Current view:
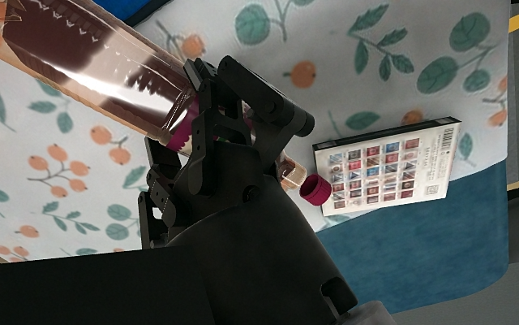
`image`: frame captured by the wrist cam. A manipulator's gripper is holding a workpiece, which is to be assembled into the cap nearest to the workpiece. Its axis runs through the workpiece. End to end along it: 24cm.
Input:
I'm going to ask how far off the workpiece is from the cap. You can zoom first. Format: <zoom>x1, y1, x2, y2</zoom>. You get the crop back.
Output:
<zoom>240, 140, 340, 240</zoom>
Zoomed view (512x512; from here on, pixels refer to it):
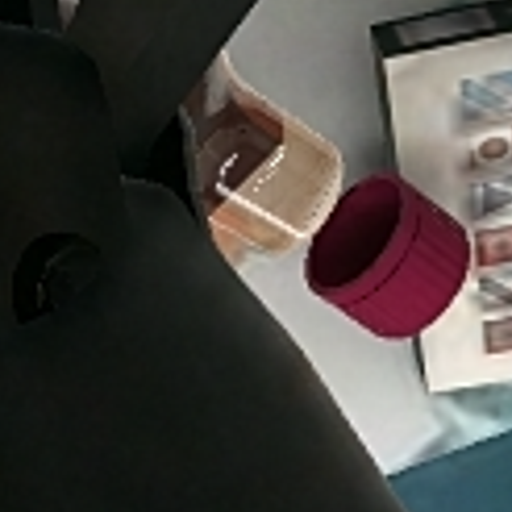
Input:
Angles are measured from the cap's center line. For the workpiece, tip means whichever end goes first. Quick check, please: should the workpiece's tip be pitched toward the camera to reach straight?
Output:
Yes
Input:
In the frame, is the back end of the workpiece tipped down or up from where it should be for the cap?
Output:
down
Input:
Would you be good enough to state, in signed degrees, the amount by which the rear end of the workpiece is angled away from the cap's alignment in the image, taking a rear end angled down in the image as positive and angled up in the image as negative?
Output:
+4°
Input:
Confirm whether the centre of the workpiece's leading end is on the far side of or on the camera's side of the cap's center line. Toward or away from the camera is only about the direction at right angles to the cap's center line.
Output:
Camera's side
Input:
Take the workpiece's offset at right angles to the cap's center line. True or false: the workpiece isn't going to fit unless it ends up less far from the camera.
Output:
False
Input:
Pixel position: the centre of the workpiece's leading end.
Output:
[296, 196]
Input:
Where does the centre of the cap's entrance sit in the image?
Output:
[355, 233]
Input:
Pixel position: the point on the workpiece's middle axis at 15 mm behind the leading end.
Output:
[240, 163]
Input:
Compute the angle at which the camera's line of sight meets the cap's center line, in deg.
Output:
61
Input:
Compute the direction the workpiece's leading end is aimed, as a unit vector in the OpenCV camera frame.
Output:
[0.79, 0.45, 0.41]
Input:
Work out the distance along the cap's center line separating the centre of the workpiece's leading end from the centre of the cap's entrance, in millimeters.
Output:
20
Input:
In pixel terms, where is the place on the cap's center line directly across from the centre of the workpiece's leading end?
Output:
[282, 183]
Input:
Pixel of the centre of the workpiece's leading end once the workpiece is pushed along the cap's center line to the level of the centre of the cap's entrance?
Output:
[371, 247]
